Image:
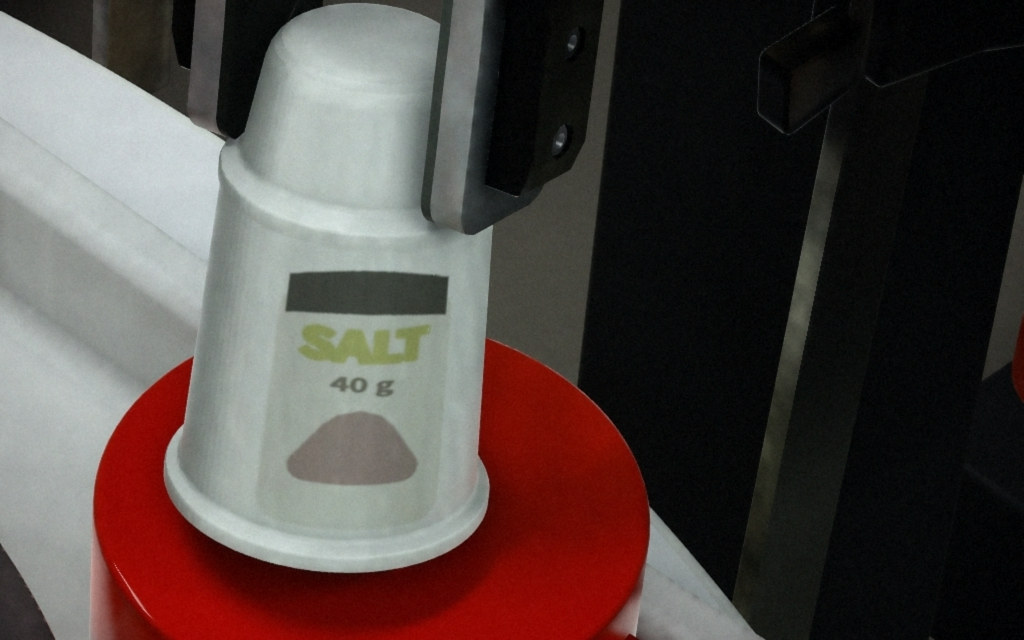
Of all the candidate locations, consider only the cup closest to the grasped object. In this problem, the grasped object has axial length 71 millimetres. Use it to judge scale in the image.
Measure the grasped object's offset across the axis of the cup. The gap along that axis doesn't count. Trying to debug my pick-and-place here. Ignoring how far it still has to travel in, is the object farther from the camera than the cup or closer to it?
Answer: Closer
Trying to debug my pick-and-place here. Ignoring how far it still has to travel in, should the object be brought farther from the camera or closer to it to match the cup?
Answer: Farther
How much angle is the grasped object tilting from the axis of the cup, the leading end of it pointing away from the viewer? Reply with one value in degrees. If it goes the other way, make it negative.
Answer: -13
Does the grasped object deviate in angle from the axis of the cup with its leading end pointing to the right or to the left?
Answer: left
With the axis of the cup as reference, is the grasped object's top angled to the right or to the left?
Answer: right
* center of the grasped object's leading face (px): [326, 486]
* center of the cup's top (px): [373, 499]
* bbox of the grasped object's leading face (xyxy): [163, 403, 486, 574]
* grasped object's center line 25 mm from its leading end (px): [342, 334]
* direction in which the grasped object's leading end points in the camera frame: [-0.11, 0.87, 0.48]
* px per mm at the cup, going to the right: 6.9
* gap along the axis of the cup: 6.5 mm
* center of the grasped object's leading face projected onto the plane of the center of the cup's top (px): [324, 518]
